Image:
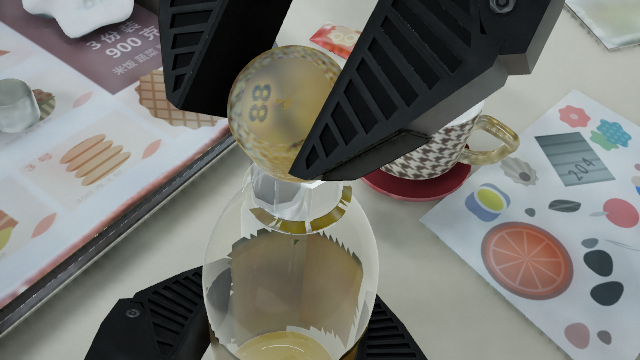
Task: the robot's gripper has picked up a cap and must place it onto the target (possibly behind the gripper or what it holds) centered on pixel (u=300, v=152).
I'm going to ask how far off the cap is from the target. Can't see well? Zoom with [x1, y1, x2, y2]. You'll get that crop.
[210, 60, 390, 240]
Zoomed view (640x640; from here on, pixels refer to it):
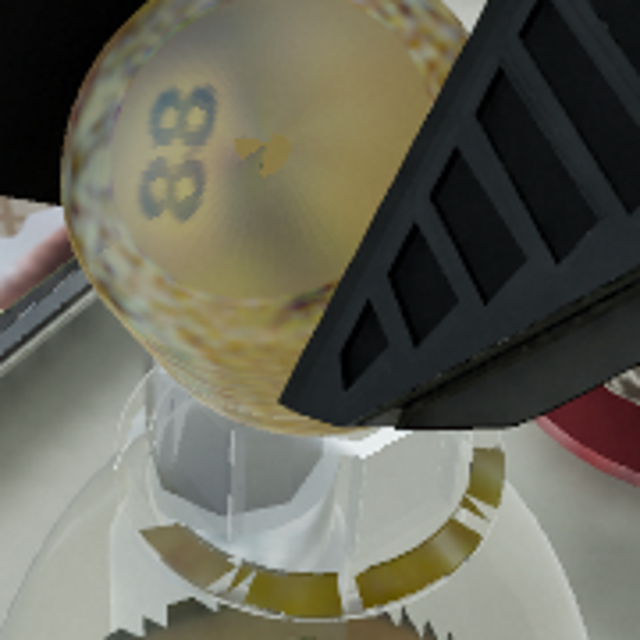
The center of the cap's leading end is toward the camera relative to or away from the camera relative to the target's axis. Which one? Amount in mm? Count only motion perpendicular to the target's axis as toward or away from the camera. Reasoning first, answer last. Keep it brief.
Leading end at (330, 235), target at (320, 328)
Gap along the axis ≈ 9.7 mm
Pushed straight on, it lands at (322, 325)
Its miss has a component of 3.0 px away from the camera
Scale that way ≈ 9.68 px/mm
Offset = 3.0 / 9.68 = 0.3 mm
Answer: 0.3 mm away
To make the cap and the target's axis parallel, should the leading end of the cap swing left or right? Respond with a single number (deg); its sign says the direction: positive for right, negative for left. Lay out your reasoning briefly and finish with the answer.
Leading end at (330, 235)
10 mm back along its center line: (294, 182)
If it were straight, that would be at (338, 132)
The difference has a component of 39.2 px left
At about 14.58 px/mm, that's 39.2 / 14.58 = 2.7 mm
Its upper end leans asin(2.7 / 10) = 16° that way, so its leading end points right
Answer: -16
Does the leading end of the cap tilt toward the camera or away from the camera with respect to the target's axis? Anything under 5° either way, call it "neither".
away
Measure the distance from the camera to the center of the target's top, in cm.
16.2 cm
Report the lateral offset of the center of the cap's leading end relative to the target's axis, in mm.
0.4
